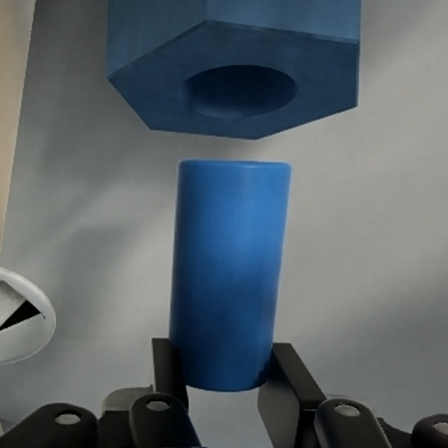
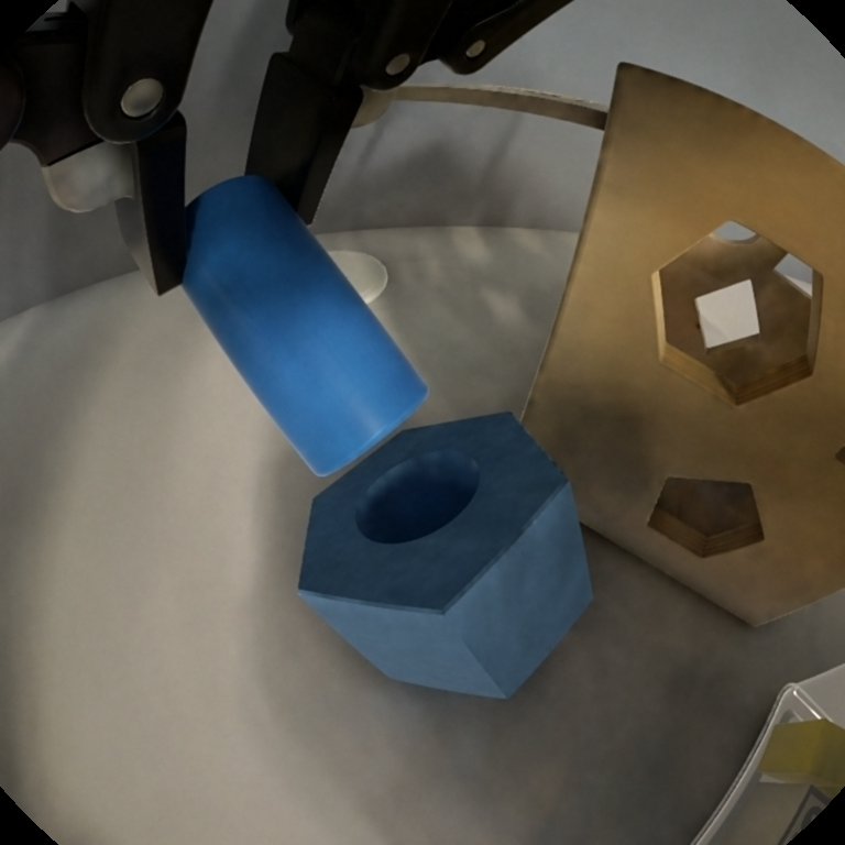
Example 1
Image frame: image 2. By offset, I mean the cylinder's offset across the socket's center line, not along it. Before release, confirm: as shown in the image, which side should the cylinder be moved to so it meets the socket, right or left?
Right
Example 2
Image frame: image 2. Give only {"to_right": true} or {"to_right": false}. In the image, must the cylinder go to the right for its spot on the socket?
{"to_right": true}
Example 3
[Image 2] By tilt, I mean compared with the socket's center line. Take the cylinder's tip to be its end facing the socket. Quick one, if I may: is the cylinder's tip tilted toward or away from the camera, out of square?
Toward
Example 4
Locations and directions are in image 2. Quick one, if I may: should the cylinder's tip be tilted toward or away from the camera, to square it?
Away
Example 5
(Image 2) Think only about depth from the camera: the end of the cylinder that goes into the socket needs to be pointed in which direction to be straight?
Away from the camera
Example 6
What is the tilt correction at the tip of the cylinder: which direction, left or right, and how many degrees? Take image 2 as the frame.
Left, 9.1°
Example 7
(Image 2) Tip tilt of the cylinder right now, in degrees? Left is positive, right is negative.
-9.1°
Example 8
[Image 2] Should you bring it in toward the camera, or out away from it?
In toward the camera
